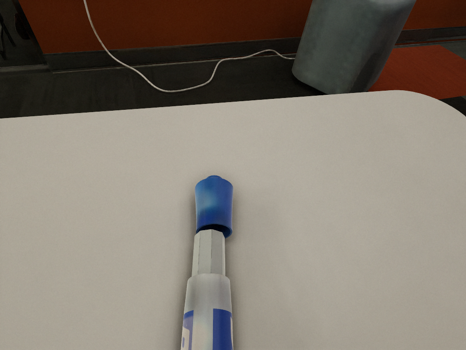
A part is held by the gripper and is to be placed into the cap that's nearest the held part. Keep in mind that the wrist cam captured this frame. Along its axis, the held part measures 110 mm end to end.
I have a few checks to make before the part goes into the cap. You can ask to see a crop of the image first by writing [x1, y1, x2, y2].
[140, 190, 290, 340]
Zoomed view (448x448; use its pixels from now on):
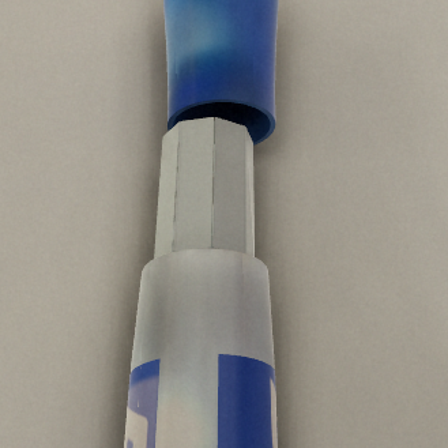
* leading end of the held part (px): (208, 140)
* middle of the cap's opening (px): (221, 126)
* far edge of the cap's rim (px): (221, 149)
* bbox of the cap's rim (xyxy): [173, 102, 270, 148]
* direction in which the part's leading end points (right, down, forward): [-0.04, -0.74, 0.67]
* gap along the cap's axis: 2.3 mm
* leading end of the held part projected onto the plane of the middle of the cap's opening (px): (208, 125)
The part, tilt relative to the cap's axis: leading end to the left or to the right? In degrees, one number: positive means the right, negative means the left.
+0.7
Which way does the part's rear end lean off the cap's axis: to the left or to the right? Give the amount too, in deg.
left, 0.7 degrees
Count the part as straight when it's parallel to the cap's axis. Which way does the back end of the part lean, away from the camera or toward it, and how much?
Toward the camera, 2.2 degrees.
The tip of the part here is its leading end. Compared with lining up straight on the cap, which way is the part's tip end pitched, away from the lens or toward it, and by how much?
Away from the lens, 2.2°
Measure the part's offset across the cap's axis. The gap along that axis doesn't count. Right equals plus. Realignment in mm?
1.9 mm
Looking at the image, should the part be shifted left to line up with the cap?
No
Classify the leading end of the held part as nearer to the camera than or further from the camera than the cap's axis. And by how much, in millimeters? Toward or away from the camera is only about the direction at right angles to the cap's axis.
nearer, 0.4 mm
